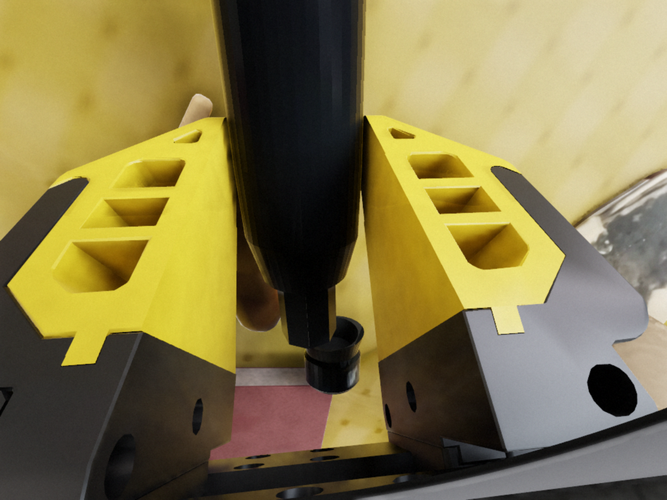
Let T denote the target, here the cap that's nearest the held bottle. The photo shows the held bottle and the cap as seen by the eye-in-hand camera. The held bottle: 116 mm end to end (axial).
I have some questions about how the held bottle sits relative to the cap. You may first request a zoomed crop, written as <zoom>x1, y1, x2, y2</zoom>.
<zoom>90, 60, 490, 460</zoom>
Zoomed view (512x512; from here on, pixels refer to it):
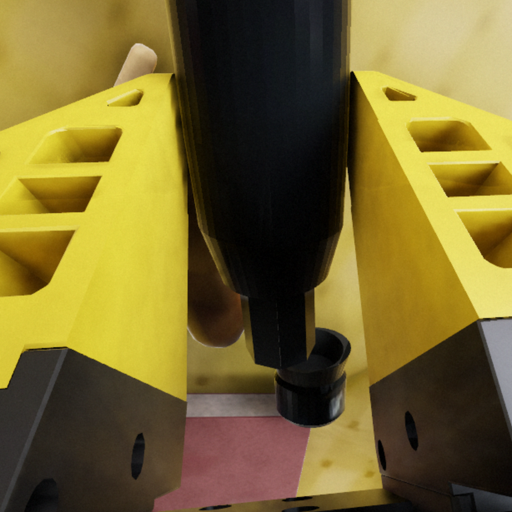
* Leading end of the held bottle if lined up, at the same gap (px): (310, 309)
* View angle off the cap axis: 52°
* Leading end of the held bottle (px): (280, 345)
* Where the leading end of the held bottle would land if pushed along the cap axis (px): (282, 387)
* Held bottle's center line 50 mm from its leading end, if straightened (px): (275, 166)
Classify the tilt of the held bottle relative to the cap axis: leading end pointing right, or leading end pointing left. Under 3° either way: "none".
none
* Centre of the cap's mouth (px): (310, 348)
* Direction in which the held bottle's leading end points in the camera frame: [0.01, 0.89, 0.45]
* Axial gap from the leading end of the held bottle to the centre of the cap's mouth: 14.9 mm
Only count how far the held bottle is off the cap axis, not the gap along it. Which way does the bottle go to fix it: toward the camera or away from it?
Away from the camera, 17.6 mm.
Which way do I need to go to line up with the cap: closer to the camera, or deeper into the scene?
Deeper into the scene.
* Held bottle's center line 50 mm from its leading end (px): (271, 169)
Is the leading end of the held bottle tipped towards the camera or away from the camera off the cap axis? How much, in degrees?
Away, 3°
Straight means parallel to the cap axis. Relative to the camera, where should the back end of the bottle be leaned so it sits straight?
Away from the camera
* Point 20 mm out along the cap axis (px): (311, 295)
